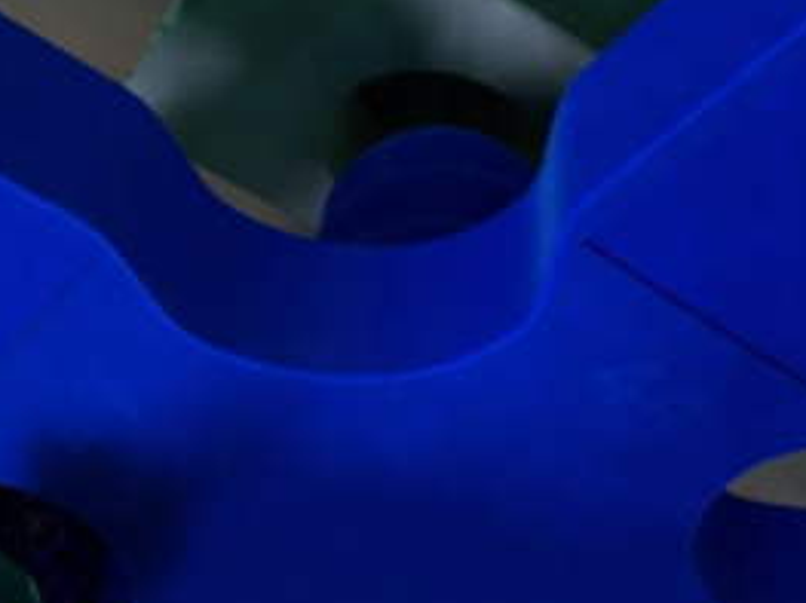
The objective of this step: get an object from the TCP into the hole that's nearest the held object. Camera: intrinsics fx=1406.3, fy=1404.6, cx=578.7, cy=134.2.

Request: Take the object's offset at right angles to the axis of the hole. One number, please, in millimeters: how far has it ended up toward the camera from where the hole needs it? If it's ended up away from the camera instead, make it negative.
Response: +1.1 mm

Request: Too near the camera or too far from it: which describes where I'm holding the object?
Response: Too near the camera.

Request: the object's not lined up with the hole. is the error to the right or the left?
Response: to the right
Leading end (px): (446, 188)
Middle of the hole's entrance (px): (438, 162)
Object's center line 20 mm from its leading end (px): (431, 350)
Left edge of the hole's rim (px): (324, 130)
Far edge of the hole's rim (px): (416, 240)
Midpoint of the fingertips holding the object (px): (579, 192)
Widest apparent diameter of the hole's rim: 235 px
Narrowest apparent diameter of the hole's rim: 169 px
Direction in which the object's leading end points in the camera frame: [-0.01, -0.65, 0.76]
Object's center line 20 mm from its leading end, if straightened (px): (402, 348)
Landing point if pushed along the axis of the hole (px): (455, 158)
